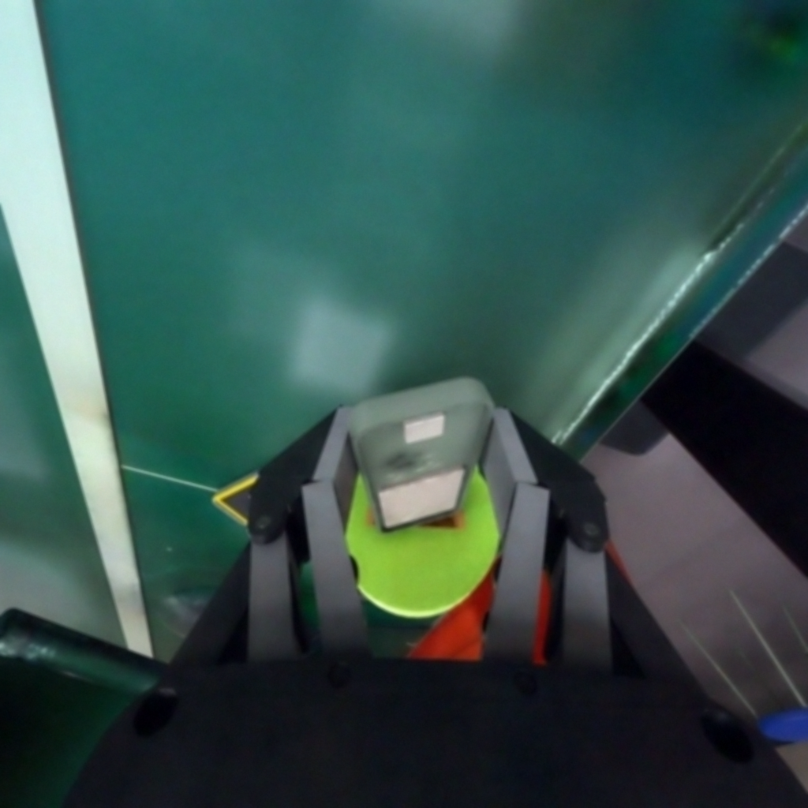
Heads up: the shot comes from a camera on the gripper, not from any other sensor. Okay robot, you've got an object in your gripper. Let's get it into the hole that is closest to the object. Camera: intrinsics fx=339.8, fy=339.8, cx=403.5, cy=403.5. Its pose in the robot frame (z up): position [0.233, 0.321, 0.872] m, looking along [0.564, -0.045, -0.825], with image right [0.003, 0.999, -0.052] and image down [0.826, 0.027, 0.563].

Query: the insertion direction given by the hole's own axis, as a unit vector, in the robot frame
[0.94, 0.00, -0.33]
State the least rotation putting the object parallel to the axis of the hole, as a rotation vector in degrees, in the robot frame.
[0, 0, 0]
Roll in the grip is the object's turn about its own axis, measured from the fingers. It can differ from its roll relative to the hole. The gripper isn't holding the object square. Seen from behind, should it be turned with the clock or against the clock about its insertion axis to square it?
It should be turned with the clock.
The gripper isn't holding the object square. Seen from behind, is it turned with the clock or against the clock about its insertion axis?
It's turned against the clock.
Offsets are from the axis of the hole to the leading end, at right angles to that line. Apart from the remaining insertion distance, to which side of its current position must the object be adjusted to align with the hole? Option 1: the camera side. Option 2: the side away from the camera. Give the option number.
2
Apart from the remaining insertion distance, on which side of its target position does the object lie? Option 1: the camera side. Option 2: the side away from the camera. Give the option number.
1
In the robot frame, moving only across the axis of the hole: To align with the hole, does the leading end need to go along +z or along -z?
-z
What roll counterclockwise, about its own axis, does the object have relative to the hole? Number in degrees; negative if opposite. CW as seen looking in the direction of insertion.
18
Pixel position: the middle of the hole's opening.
[415, 515]
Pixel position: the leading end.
[417, 515]
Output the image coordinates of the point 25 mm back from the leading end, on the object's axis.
[418, 499]
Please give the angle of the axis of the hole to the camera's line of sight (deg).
18
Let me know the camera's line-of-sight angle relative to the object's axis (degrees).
18
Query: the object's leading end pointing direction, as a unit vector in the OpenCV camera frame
[0.02, 0.60, 0.80]
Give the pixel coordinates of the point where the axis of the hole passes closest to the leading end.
[415, 512]
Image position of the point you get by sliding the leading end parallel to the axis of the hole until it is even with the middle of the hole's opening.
[417, 517]
